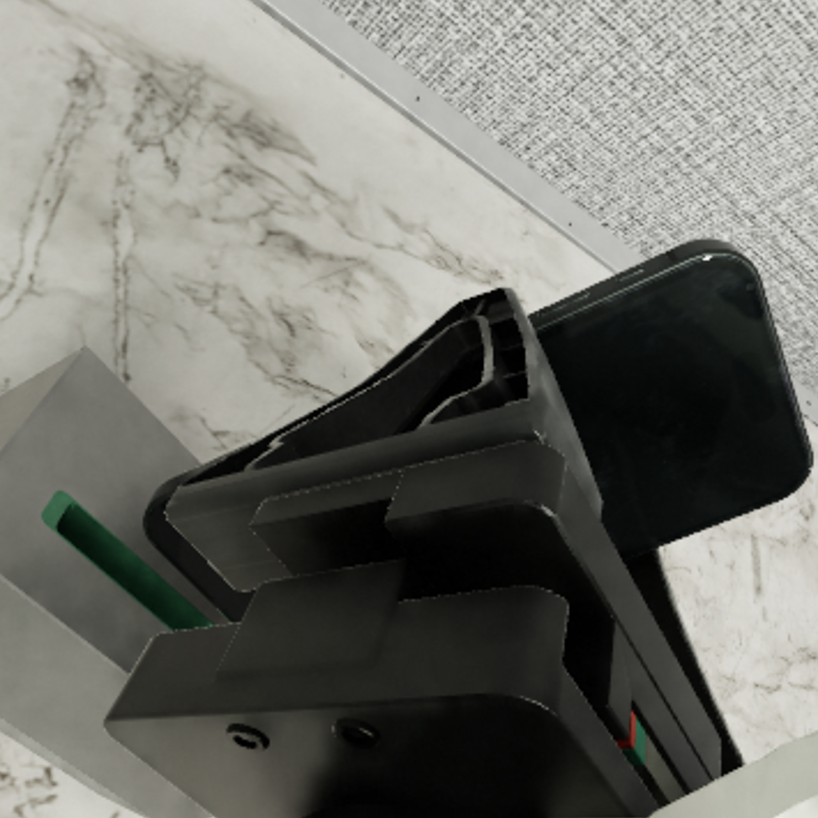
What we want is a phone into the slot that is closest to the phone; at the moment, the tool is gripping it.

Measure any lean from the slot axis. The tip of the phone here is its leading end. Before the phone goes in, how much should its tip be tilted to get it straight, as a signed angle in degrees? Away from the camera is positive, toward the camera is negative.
+5°
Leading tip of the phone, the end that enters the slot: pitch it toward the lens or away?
Away
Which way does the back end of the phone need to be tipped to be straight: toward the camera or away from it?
The back end needs to be tipped toward the camera.
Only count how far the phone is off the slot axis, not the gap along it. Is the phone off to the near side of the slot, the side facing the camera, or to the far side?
far
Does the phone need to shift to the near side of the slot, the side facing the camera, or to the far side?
near
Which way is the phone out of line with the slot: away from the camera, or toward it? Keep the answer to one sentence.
It is out of line away from the camera.
